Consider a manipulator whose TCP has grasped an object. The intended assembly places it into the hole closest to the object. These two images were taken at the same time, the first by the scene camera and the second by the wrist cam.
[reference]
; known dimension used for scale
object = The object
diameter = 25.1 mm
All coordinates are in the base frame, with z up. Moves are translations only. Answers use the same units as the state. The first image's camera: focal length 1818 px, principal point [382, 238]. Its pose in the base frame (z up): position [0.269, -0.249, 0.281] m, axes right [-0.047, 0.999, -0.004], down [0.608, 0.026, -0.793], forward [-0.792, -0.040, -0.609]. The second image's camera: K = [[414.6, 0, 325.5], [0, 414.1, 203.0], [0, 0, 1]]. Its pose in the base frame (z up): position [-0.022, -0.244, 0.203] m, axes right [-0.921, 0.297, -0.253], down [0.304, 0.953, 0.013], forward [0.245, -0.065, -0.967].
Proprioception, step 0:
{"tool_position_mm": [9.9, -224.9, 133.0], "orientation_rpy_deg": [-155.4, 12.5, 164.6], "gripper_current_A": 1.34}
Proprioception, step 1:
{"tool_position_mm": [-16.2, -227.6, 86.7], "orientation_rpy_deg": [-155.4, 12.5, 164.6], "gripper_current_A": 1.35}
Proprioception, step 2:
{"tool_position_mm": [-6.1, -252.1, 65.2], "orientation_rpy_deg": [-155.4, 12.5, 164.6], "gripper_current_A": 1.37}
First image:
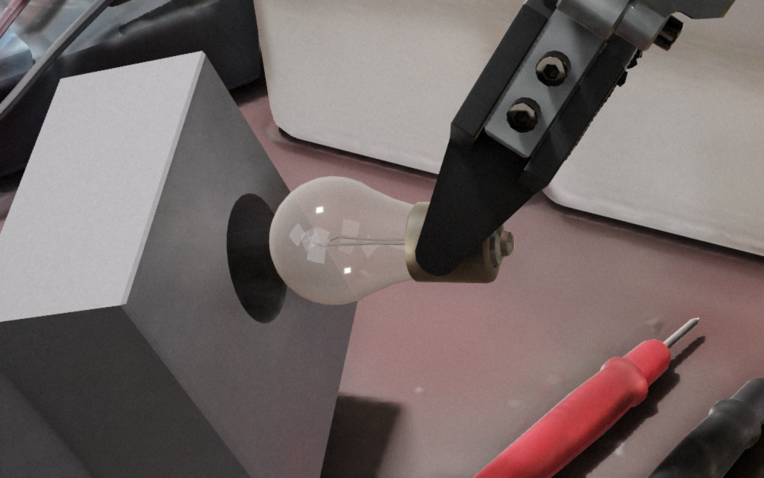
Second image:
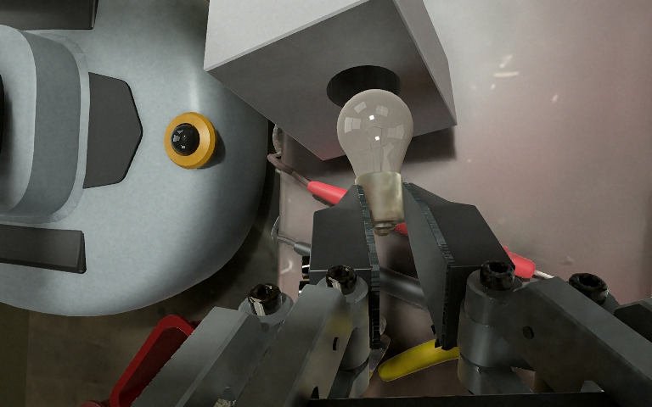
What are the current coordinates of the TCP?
[-6.1, -252.1, 65.2]
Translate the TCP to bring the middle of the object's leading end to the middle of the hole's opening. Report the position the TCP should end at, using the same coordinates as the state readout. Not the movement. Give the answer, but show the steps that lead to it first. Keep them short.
Now at [-6.1, -252.1, 65.2]
Move by [2.6, -2.9, -2.7]
x: -6.1 + 2.6 = -3.5
y: -252.1 - 2.9 = -255.0
z: 65.2 - 2.7 = 62.5
=> [-3.5, -255.0, 62.5]
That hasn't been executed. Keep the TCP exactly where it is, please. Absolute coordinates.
[-6.1, -252.1, 65.2]
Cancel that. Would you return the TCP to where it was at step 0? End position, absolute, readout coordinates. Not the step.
[9.9, -224.9, 133.0]
